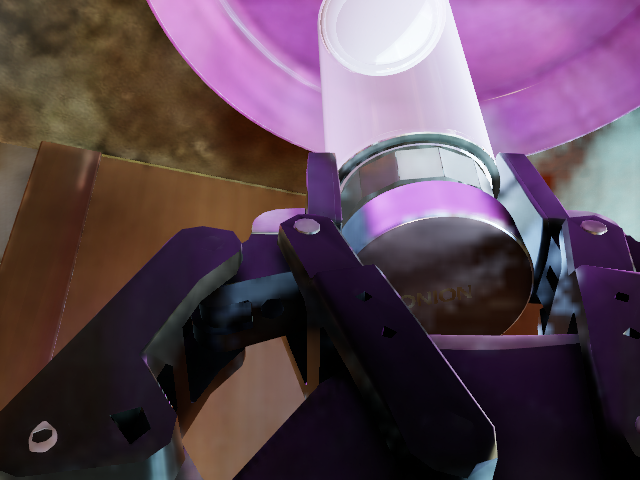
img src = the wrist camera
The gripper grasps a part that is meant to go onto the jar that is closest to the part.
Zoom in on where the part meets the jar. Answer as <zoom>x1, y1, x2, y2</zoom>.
<zoom>280, 70, 590, 380</zoom>
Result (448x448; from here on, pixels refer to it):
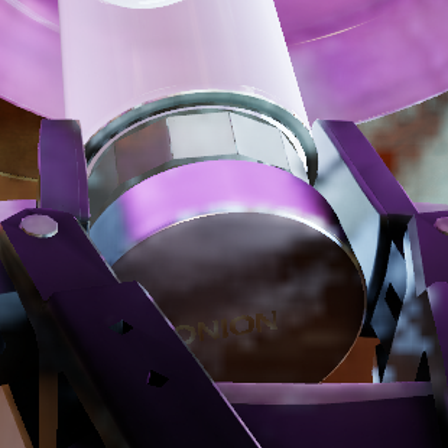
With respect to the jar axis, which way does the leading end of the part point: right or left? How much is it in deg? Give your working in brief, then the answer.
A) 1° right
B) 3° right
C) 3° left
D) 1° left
Leading end at [209, 273]
10 mm back along its center line: [220, 315]
If it were straight, that would be at [218, 326]
The difference has a component of 3.6 px right
At about 6.61 px/mm, that's 3.6 / 6.61 = 0.5 mm
Its back end leans asin(0.5 / 10) = 3° that way, so its leading end points left
Final answer: C
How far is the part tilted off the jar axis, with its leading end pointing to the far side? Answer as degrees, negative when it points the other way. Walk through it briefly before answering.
If it were straight, the part would be seen about 55° from end-on
It's seen about 41° from end-on
Its back end leans 55 - 41 = 14° to the near side, so its leading end points to the far side
Final answer: 14
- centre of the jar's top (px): [201, 231]
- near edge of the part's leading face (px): [188, 163]
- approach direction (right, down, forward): [-0.04, -0.79, 0.61]
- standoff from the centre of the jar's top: 9.1 mm
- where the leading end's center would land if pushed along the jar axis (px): [201, 230]
